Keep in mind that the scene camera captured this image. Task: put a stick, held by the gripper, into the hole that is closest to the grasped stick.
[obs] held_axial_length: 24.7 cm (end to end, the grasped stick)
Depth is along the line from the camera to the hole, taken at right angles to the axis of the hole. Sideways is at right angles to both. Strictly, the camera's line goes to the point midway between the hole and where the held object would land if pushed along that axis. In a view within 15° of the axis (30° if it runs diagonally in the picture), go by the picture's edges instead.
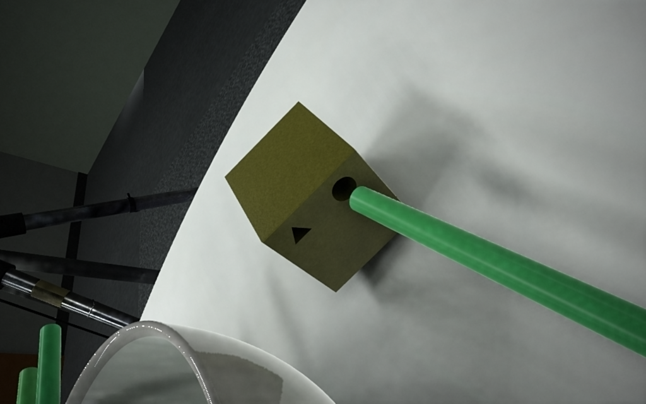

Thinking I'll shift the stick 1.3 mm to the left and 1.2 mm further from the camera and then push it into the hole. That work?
Not yet. Tilt the stick's rear end 14 degrees to the left, pivoting on its leading end. Then make that move, and guide it straight in.
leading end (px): (359, 198)
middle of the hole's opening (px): (344, 189)
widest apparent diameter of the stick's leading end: 26 px
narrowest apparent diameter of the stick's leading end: 18 px
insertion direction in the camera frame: [-0.43, -0.50, 0.75]
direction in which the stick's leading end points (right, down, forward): [-0.60, -0.32, 0.73]
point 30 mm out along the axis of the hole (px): (395, 241)
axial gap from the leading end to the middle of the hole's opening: 9.2 mm
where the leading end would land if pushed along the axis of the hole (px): (345, 184)
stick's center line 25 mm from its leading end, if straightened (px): (405, 245)
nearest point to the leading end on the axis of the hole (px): (358, 203)
